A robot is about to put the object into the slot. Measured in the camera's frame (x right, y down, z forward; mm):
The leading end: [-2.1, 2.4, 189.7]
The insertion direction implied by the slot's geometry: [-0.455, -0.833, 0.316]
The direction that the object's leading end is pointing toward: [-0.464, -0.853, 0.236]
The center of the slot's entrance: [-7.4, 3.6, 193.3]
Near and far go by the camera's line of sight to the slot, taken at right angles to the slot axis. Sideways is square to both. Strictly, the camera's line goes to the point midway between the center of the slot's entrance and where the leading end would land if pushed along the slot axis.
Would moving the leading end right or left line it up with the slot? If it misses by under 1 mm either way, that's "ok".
Left
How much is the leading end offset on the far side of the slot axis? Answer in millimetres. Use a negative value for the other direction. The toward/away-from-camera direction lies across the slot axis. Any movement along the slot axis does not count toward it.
-3
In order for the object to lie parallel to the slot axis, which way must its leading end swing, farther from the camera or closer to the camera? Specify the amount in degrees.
5° farther
